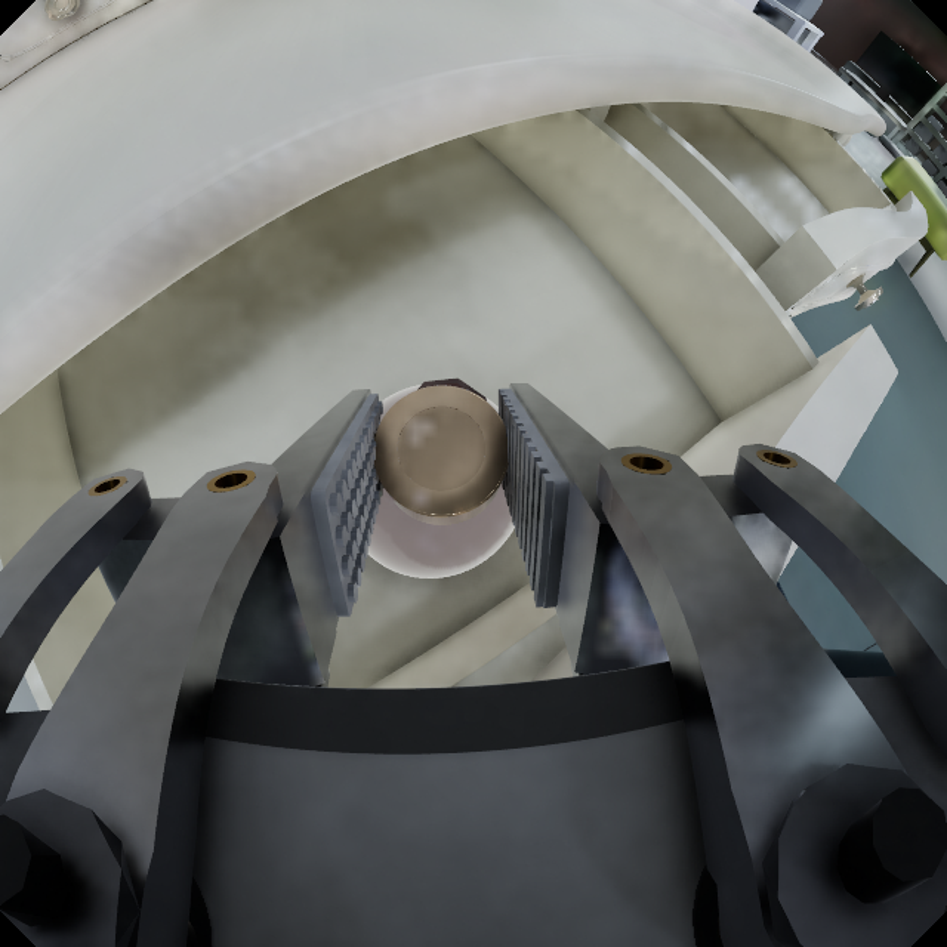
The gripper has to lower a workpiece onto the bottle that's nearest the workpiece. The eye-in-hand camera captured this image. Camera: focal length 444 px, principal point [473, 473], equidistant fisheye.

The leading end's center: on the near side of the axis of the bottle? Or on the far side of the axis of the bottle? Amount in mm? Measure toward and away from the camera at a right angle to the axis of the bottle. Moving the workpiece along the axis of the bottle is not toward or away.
13.6 mm to the near side
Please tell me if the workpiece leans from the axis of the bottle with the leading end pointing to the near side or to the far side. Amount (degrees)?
1° to the far side
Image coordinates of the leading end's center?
[442, 465]
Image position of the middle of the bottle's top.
[447, 418]
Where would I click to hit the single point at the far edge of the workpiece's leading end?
[456, 409]
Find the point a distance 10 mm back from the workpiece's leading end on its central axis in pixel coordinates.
[441, 453]
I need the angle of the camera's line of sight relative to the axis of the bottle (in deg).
21
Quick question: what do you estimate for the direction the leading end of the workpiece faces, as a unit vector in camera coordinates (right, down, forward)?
[-0.04, 0.23, 0.97]
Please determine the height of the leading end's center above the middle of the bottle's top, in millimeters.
4.4
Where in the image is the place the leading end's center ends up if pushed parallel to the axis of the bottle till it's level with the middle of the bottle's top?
[441, 469]
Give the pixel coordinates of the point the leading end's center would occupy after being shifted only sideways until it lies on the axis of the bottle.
[448, 412]
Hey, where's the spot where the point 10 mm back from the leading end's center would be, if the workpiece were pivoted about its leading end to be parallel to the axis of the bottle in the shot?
[446, 453]
